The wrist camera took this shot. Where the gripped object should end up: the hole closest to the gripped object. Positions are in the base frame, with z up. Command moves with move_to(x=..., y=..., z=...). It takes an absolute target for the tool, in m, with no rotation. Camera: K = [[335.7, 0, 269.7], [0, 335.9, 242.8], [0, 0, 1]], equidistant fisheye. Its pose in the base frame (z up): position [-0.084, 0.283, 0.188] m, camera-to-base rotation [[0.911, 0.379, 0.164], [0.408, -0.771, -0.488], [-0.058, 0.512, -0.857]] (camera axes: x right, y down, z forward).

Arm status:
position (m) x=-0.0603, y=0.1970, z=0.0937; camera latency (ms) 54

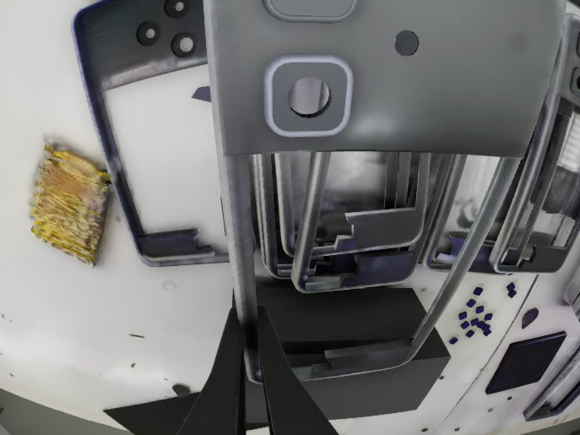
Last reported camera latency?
54 ms
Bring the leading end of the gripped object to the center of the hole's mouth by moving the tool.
move_to(x=-0.0549, y=0.1935, z=0.0722)
